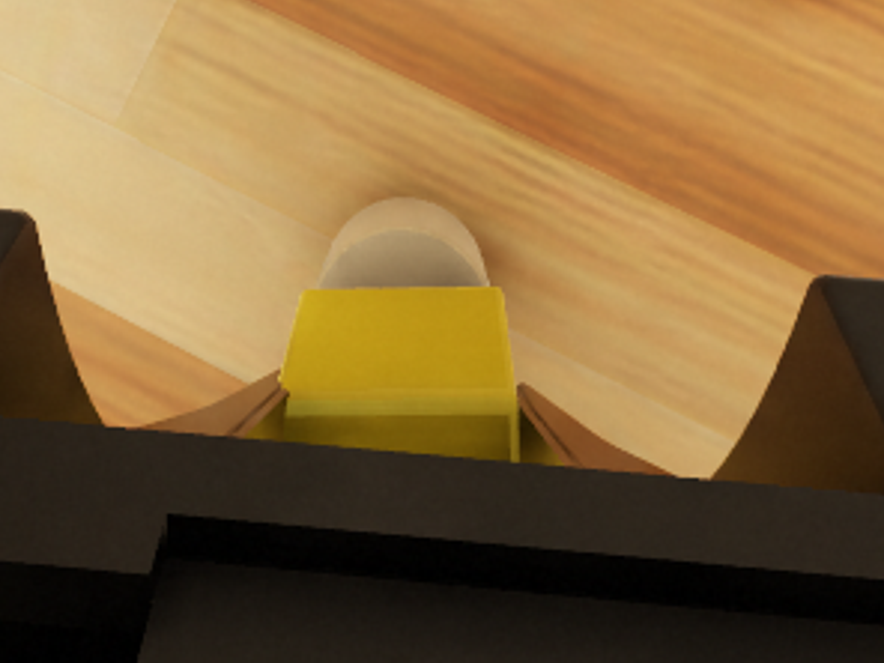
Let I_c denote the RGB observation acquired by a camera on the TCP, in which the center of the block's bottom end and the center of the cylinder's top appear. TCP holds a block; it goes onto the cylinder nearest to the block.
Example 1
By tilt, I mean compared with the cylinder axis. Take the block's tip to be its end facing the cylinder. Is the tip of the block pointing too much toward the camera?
Yes

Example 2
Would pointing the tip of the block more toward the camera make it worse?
Yes
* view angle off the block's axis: 29°
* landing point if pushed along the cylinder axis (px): [405, 371]
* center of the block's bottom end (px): [404, 383]

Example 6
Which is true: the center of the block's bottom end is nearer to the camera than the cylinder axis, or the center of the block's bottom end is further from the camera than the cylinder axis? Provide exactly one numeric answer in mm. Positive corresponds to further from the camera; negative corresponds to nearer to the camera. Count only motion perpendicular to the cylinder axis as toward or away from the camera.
6

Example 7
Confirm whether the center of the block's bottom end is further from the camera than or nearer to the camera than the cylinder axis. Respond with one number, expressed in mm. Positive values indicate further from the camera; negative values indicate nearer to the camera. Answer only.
6
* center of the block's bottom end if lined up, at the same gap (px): [400, 337]

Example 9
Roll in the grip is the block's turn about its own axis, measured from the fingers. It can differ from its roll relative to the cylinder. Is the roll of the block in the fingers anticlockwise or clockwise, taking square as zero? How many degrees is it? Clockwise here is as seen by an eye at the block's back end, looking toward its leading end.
anticlockwise, 5°
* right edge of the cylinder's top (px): [497, 334]
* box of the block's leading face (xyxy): [301, 282, 508, 483]
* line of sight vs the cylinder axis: 14°

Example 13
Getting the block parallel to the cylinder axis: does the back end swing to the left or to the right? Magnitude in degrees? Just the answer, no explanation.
0°
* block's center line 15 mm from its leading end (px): [401, 446]

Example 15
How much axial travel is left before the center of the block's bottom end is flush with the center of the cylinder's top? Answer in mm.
Hard to tell from nearly end-on: about 0 to 14 mm. A look from the side would help.
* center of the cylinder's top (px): [401, 327]
